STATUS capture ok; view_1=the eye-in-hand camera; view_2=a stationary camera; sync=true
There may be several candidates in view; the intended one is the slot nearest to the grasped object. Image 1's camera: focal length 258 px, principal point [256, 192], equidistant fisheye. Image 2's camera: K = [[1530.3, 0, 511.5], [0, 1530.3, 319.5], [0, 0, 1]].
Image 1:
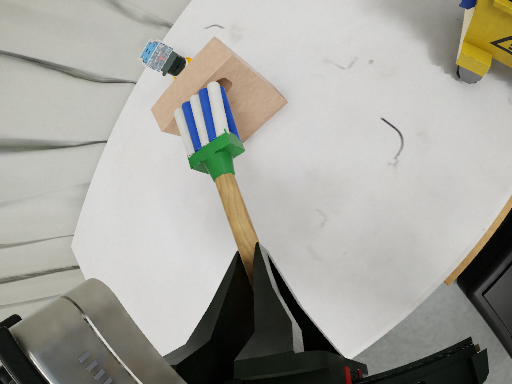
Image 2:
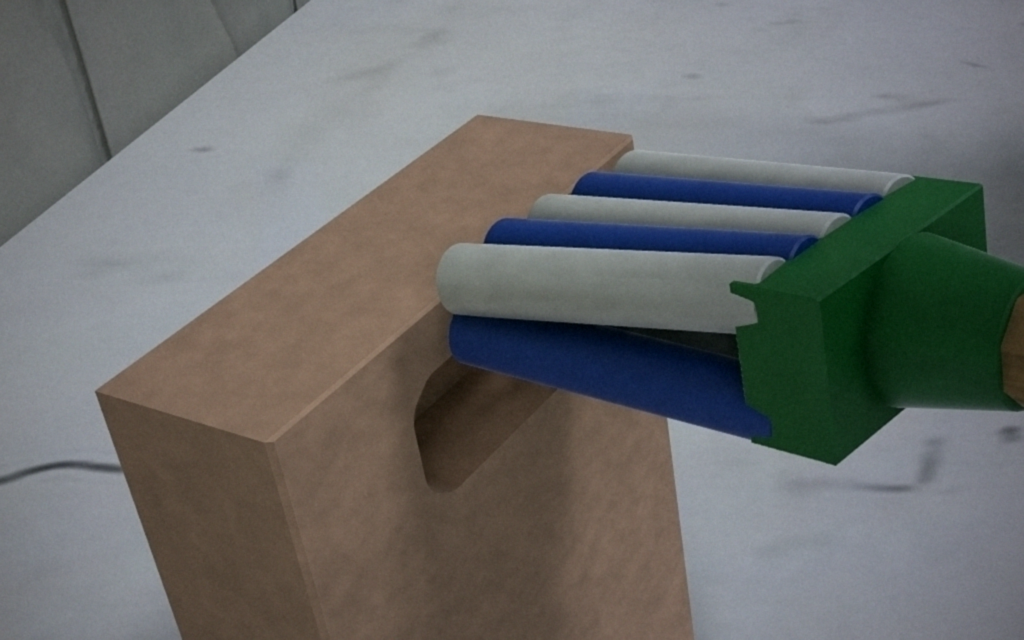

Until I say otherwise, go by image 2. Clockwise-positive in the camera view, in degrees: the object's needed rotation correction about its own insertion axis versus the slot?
-4°
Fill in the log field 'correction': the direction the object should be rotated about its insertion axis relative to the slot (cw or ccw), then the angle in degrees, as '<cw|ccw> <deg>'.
ccw 4
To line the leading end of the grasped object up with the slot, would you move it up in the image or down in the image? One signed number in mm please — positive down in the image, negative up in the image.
17
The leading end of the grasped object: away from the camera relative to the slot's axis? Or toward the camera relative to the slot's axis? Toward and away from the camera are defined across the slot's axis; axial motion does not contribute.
toward
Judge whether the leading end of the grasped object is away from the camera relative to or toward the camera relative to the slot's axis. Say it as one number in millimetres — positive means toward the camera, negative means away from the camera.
14
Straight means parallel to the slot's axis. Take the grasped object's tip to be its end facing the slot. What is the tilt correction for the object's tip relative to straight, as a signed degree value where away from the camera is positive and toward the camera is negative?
-11°
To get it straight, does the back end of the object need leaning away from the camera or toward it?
Away from the camera
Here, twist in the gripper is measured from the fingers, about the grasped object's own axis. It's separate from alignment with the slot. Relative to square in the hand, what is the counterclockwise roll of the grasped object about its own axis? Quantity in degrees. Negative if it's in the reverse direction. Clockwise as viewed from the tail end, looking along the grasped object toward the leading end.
-1
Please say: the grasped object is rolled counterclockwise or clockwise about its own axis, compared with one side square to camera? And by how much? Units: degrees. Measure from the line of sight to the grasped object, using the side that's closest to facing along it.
30° counterclockwise
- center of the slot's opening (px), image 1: [210, 98]
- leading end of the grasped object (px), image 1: [198, 100]
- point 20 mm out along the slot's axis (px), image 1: [221, 114]
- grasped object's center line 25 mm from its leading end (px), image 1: [206, 125]
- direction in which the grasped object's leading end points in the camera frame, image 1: [-0.35, -0.88, 0.31]
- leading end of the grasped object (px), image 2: [551, 251]
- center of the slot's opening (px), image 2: [510, 369]
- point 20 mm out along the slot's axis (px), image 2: [632, 399]
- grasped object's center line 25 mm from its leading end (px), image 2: [702, 280]
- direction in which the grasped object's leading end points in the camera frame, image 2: [-0.70, -0.17, 0.69]
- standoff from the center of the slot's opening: 11 mm
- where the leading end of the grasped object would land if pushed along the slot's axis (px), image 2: [481, 238]
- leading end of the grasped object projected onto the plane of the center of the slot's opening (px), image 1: [192, 91]
